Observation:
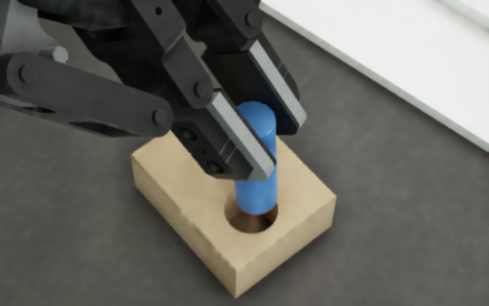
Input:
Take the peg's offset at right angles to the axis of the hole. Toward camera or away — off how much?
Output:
4 mm away from the camera.
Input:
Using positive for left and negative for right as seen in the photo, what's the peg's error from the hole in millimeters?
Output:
-2 mm
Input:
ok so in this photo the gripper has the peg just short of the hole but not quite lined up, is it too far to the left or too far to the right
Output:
too far to the right
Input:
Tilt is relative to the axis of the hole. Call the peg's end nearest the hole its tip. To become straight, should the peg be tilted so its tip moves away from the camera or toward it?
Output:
It should be tilted so its tip moves away from the camera.
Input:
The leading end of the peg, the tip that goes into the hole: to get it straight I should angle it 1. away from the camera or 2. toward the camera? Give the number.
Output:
1
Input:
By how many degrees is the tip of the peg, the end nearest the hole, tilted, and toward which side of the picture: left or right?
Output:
3° to the right
